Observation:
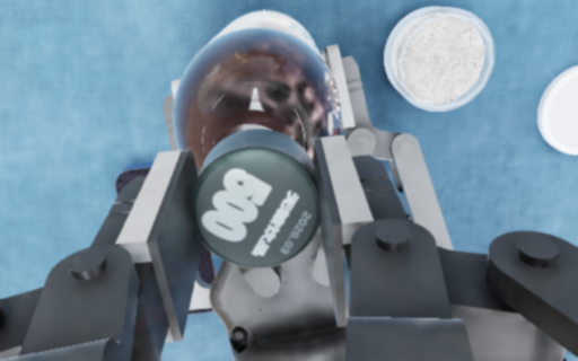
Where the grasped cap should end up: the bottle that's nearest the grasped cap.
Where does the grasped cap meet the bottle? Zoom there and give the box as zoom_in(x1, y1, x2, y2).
zoom_in(170, 60, 370, 260)
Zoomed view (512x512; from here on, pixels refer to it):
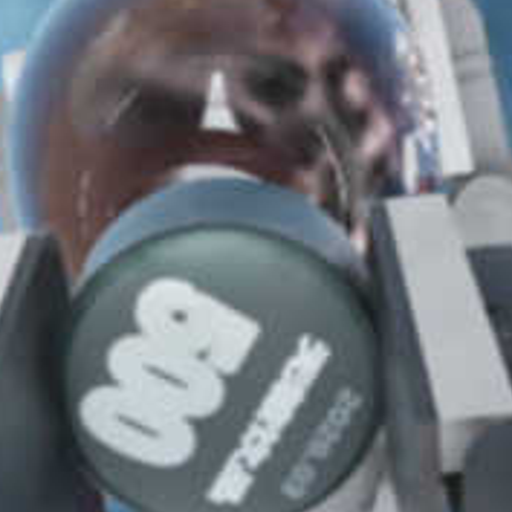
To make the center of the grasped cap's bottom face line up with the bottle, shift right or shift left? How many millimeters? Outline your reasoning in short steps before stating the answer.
Leading end at [226, 322], bottle at [205, 270]
Gap along the axis ≈ 23.2 mm
Pushed straight on, it lands at [234, 244]
Its miss has a component of 25.1 px right
Scale that way ≈ 9.11 px/mm
Offset = 25.1 / 9.11 = 2.8 mm
So: left, 2.8 mm
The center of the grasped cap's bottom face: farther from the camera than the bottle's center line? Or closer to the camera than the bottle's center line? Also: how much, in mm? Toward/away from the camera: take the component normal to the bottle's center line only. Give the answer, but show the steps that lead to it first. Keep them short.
Leading end at [226, 322], bottle at [205, 270]
Gap along the axis ≈ 23.2 mm
Pushed straight on, it lands at [234, 244]
Its miss has a component of 30.0 px closer to the camera
Scale that way ≈ 8.6 px/mm
Offset = 30.0 / 8.6 = 3.5 mm
So: closer, 3.5 mm
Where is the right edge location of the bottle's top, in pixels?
[314, 285]
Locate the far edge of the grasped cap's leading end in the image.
[208, 456]
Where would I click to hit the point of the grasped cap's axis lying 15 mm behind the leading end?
[220, 388]
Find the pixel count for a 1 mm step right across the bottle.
9.1
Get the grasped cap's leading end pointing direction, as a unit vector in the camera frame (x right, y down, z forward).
[-0.02, -0.35, 0.94]
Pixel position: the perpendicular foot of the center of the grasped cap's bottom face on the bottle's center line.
[192, 352]
